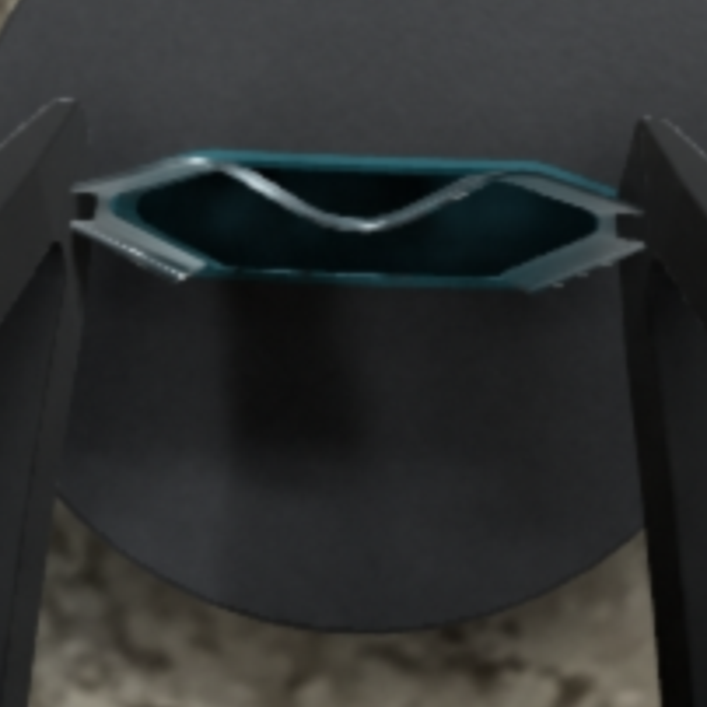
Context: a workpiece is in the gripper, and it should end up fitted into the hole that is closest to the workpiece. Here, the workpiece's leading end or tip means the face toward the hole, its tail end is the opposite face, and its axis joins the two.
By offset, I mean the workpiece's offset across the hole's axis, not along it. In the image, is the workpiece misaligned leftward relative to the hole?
Yes
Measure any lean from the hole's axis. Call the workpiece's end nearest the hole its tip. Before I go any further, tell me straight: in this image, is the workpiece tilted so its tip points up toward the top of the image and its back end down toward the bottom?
Yes
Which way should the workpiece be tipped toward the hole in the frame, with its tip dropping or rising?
dropping
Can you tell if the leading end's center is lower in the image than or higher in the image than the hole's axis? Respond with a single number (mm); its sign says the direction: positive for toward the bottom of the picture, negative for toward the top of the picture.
0
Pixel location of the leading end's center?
(355, 222)
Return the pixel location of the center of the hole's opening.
(367, 220)
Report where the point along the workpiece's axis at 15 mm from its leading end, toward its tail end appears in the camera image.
(356, 226)
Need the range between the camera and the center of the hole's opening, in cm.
13.3 cm
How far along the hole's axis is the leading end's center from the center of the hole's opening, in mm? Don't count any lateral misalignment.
Can't tell exactly from nearly end-on: probably 0 to 13 mm. A side view would help.
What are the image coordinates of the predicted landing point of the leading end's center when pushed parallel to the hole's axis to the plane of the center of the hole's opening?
(355, 223)
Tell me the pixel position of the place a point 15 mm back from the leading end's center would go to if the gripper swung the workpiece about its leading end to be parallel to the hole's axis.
(355, 219)
